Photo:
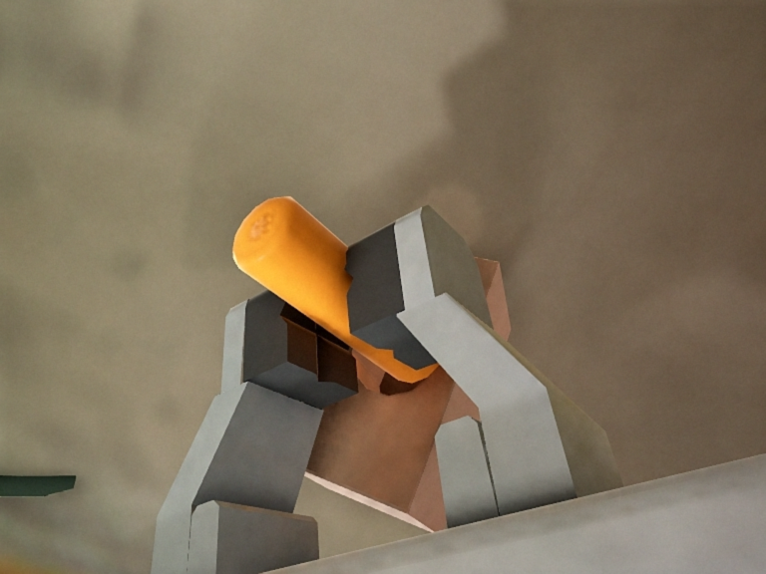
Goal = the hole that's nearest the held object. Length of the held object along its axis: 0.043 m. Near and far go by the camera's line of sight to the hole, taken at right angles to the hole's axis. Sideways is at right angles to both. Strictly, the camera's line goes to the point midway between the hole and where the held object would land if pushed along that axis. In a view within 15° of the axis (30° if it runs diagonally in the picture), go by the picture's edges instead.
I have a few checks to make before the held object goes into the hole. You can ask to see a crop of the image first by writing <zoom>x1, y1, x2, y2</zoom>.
<zoom>260, 190, 610, 540</zoom>
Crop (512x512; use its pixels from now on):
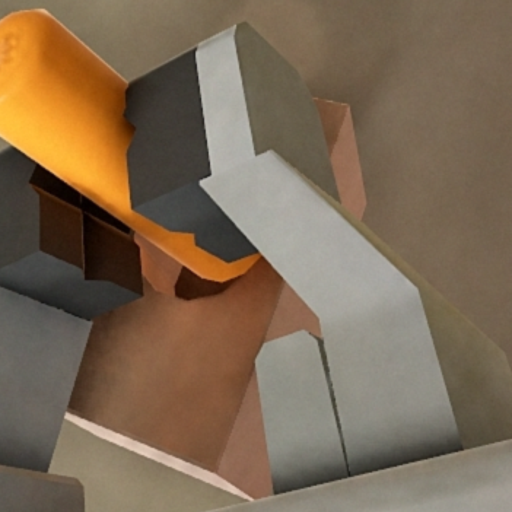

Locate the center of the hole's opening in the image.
[195, 236]

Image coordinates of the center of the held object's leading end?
[234, 240]

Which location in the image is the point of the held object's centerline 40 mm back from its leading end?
[20, 71]

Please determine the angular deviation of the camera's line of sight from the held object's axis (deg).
43°

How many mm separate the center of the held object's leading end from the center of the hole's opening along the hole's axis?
2.5 mm

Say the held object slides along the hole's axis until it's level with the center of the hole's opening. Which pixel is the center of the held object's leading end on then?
[238, 247]

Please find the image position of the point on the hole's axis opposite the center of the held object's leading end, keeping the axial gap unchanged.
[191, 229]

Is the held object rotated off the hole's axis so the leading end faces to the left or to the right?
right

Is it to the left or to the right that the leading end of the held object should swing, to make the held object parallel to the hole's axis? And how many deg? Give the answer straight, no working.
left, 15°

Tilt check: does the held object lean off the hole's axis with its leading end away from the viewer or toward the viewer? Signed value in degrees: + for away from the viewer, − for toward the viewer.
-16

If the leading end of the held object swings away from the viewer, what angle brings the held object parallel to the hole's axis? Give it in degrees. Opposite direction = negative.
16

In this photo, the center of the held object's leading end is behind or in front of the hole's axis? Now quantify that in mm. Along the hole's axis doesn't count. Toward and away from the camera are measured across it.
in front, 4.6 mm
